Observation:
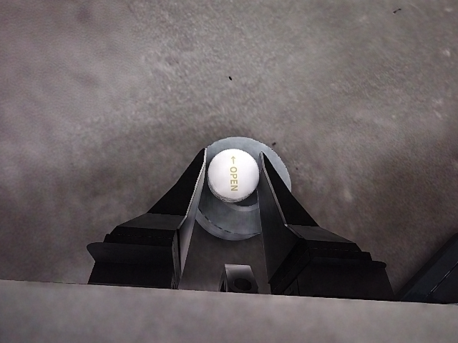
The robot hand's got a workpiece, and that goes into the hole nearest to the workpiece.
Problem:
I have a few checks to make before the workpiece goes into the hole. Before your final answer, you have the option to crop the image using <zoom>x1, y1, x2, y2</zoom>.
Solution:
<zoom>170, 130, 310, 270</zoom>
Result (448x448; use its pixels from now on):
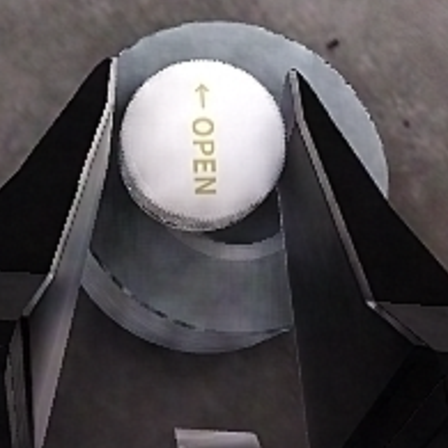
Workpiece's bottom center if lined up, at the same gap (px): (240,158)

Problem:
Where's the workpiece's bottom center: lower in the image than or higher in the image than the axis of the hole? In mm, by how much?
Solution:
0.2 mm higher
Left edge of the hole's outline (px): (155,162)
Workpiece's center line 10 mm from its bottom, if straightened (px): (206,137)

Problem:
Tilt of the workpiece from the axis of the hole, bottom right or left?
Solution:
Right
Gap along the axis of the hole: 5.8 mm
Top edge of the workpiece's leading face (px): (197,80)

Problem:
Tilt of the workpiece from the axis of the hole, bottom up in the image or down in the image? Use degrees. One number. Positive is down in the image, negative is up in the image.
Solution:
-7.7

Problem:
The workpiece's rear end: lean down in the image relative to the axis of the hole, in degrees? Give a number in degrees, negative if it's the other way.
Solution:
+7.7
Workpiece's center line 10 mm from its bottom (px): (202,144)
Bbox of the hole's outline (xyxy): [155, 94, 308, 244]
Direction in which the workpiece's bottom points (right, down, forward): [-0.10, 0.22, 0.97]
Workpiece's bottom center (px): (196,154)
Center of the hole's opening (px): (233,167)
